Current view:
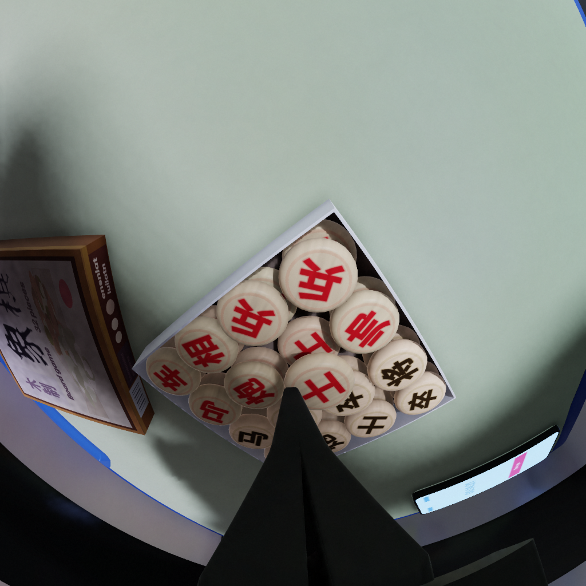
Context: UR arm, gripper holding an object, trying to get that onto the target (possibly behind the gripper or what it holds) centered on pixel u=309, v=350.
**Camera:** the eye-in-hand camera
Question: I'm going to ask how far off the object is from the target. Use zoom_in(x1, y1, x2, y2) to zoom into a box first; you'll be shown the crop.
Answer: zoom_in(250, 300, 370, 420)
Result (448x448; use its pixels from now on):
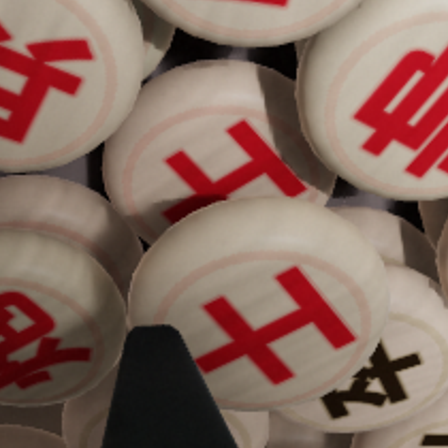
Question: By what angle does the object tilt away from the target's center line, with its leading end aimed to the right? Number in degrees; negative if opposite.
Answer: -1
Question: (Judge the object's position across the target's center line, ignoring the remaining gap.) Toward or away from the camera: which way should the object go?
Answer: Toward the camera
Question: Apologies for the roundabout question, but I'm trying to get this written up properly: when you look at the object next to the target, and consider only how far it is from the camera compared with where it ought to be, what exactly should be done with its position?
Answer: Move it closer to the camera
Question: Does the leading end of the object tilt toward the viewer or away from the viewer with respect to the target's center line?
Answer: away
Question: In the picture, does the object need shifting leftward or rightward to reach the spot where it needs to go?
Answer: It needs shifting leftward.
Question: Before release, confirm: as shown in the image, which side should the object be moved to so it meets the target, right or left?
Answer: Left
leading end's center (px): (256, 283)
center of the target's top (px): (221, 187)
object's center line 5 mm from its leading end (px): (259, 315)
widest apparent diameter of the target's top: 224 px
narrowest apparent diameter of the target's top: 173 px
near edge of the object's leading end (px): (251, 187)
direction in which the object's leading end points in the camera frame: [0.00, -0.42, 0.91]
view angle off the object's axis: 41°
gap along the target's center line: 11.0 mm
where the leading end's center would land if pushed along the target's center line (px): (251, 215)
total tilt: 3°
